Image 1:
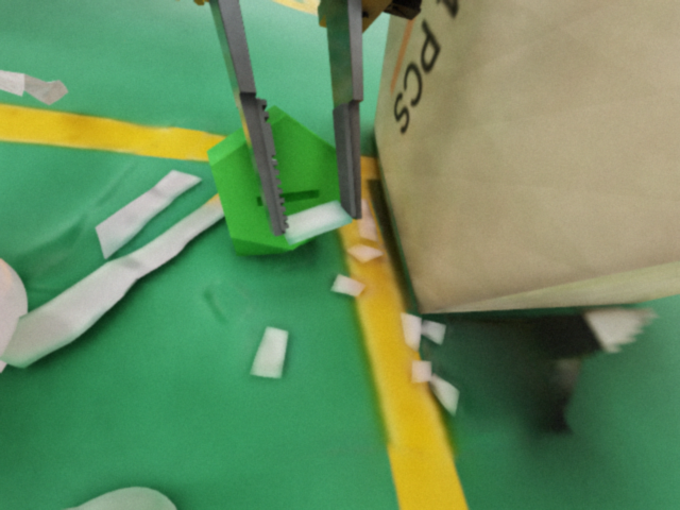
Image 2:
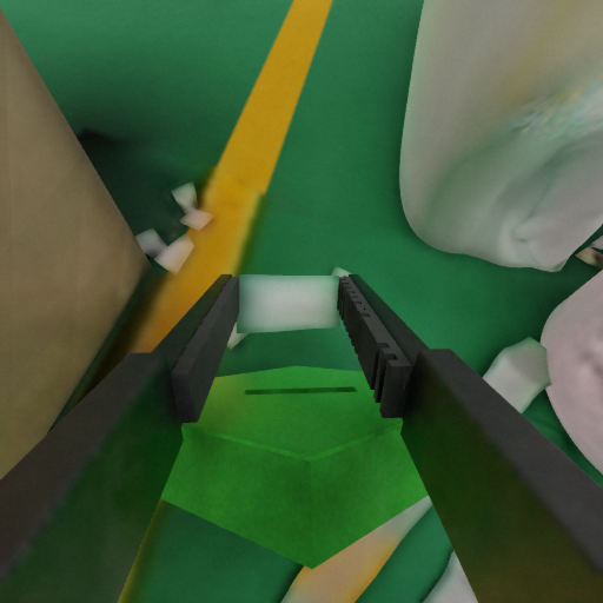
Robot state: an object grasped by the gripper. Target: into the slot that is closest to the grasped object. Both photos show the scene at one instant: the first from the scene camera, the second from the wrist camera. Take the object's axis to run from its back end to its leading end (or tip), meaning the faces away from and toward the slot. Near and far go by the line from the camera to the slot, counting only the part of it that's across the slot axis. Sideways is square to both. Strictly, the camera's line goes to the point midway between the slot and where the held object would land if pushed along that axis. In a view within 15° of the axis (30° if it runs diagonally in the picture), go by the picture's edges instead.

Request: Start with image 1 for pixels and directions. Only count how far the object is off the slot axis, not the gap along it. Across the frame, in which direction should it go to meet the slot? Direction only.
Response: left
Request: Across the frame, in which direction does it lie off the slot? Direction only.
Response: right
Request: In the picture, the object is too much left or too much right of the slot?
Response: Too much right
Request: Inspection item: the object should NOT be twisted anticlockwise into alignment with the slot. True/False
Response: True
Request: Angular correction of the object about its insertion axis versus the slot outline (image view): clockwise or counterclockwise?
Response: clockwise
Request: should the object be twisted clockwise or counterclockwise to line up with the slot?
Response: clockwise
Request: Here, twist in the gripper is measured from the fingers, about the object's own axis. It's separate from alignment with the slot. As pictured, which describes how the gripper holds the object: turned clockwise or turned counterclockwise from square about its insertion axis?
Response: It's held turned counterclockwise from square.
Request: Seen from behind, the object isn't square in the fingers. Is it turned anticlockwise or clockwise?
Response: anticlockwise
